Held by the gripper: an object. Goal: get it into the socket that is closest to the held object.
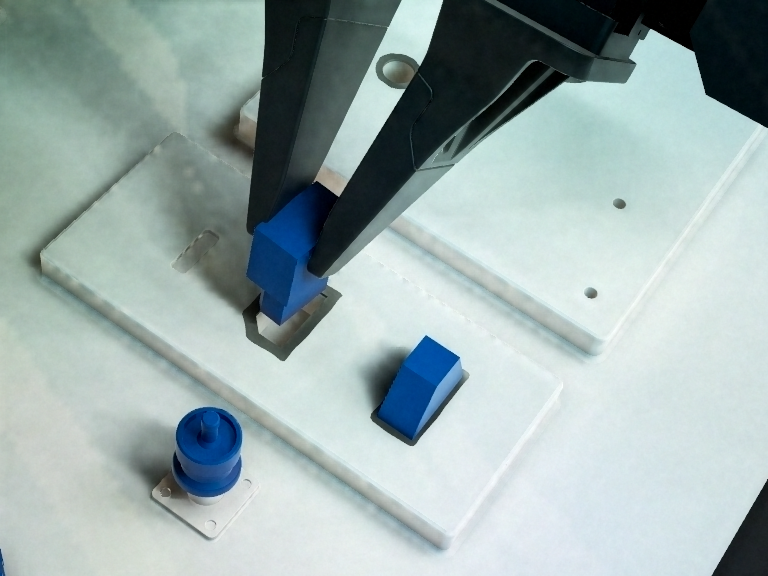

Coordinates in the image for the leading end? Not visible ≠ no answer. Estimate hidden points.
[290, 297]

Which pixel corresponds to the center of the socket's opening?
[287, 310]

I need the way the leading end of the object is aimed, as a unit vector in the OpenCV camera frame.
[-0.21, 0.64, 0.74]

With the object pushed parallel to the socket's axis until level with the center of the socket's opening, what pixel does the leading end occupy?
[287, 312]

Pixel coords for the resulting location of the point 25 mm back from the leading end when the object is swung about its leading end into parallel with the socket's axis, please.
[299, 232]

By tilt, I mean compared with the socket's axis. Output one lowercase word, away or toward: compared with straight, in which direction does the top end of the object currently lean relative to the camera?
away

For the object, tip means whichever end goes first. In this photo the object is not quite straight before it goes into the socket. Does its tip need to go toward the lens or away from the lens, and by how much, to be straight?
Away from the lens, 7°

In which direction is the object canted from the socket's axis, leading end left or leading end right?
Left

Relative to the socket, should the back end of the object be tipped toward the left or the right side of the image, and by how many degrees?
Toward the left side, 3 degrees

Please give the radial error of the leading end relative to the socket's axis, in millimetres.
0 mm
